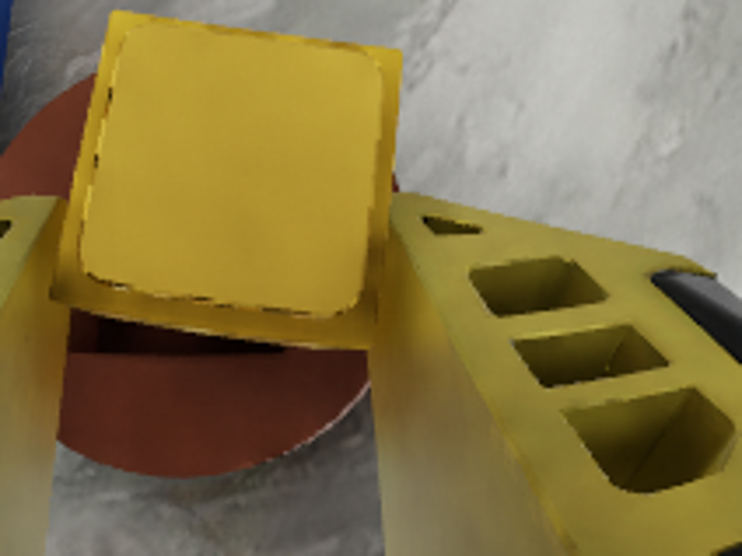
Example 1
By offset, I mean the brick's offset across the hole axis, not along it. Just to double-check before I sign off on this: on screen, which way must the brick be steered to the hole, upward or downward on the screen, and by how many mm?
Downward, 1 mm
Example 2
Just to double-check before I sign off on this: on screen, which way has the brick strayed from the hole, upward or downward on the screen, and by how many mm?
Upward, 1 mm
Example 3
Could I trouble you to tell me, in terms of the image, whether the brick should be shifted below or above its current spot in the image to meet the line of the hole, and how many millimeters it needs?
Below, 1 mm
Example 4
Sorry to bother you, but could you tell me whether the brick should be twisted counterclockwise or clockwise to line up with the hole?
Counterclockwise
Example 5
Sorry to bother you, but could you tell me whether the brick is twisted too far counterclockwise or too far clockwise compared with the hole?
Clockwise
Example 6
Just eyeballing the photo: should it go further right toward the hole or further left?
It should go further left.
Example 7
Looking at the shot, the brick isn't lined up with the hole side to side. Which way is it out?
Right
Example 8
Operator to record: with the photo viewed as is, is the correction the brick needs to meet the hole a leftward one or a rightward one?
Leftward
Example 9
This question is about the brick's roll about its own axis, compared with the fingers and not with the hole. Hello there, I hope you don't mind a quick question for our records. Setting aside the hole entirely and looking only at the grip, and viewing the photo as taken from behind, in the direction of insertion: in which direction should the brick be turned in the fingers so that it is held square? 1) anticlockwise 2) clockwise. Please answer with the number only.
1
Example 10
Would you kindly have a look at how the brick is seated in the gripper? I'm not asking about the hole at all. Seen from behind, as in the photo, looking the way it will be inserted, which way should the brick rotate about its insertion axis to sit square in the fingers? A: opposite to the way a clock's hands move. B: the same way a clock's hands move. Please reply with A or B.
A
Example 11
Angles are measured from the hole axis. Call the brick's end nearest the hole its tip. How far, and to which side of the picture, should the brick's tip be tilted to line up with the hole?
10° to the right
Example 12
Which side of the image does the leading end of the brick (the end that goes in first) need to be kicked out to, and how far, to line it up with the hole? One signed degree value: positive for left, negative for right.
-10°
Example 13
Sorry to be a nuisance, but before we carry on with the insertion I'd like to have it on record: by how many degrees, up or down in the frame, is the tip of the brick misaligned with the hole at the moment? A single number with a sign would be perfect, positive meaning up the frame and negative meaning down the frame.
+6°
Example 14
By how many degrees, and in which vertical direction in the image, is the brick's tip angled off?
6° up
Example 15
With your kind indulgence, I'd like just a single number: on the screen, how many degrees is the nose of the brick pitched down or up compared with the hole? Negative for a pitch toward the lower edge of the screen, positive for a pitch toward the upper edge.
+6°
